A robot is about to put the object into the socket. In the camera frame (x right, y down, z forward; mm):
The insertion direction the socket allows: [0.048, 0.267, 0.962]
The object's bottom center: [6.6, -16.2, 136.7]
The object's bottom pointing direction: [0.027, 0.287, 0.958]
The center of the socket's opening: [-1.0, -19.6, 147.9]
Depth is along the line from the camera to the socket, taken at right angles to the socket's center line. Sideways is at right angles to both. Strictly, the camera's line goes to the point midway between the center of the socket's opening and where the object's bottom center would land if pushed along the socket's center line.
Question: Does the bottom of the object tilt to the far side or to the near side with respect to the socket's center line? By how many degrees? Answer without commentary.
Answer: near side, 1°
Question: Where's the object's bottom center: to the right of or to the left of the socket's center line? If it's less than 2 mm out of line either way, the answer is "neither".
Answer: right
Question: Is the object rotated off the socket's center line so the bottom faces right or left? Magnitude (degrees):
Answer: left, 1°
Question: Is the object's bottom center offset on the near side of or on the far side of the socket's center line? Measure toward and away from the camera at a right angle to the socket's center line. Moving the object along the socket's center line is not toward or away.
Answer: near side
